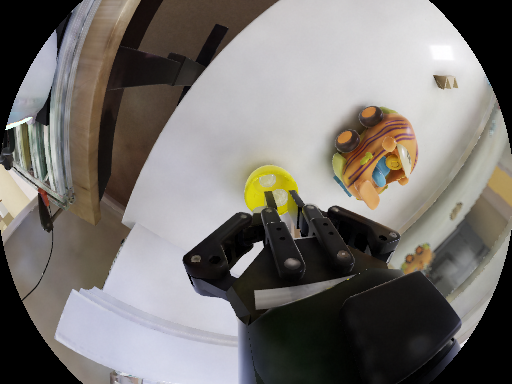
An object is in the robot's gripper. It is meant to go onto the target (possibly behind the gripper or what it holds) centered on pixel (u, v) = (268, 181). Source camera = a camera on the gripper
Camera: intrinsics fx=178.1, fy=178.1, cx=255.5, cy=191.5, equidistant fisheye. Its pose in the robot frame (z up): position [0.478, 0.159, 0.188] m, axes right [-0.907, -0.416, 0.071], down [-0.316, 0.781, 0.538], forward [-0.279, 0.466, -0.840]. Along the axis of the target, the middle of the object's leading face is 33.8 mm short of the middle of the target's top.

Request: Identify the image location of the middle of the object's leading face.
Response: (278, 196)
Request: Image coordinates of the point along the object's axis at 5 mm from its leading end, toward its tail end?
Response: (279, 199)
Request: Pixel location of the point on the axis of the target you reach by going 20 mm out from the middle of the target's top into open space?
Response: (270, 191)
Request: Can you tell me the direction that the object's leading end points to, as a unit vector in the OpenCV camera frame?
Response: [-0.07, -0.58, 0.81]
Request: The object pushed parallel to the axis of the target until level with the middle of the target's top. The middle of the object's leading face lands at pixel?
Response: (273, 179)
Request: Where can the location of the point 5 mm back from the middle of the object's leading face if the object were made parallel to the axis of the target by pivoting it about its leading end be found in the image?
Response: (279, 199)
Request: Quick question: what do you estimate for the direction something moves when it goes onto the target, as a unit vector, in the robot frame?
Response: [0.00, 0.00, -1.00]
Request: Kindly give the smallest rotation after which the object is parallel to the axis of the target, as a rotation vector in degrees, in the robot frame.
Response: [3, 2, 0]
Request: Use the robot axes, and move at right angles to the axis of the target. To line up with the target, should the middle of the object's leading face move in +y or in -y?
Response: +y
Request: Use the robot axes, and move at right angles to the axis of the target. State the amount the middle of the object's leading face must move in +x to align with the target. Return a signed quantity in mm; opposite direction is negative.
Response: 4.3
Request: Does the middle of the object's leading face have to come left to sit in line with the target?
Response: Yes
